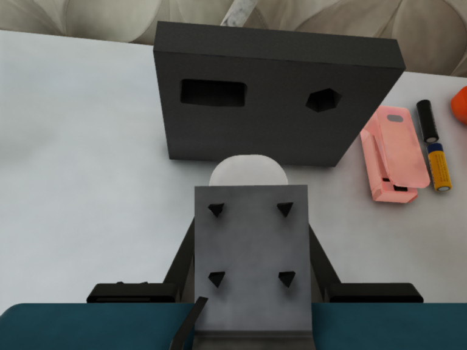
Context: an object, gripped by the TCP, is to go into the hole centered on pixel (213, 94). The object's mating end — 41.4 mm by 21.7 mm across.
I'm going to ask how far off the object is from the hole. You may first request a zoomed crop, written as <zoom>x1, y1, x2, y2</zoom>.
<zoom>130, 0, 410, 280</zoom>
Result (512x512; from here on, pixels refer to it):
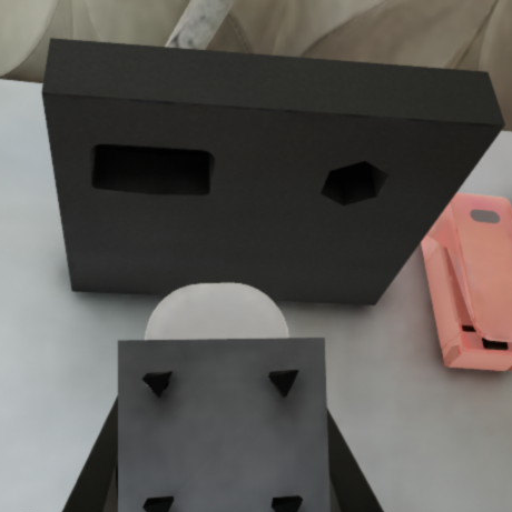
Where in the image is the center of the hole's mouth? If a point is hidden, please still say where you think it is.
(152, 172)
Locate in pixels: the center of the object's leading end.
(215, 289)
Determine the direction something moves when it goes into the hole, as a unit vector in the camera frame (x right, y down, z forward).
[0.00, -0.88, 0.47]
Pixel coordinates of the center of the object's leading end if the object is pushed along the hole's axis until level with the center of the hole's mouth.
(212, 139)
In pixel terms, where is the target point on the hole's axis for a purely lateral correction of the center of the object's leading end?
(146, 315)
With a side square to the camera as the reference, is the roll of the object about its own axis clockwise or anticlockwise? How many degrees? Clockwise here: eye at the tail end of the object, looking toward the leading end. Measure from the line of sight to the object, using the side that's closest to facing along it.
2 degrees anticlockwise
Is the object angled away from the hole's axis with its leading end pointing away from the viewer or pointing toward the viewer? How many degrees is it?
15 degrees toward
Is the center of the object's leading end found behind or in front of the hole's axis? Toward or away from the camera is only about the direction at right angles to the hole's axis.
In front
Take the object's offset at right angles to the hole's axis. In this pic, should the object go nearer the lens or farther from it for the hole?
Farther
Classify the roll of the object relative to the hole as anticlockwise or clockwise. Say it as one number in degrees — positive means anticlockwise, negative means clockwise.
+10
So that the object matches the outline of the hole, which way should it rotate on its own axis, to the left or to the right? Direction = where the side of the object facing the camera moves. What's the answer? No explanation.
Right
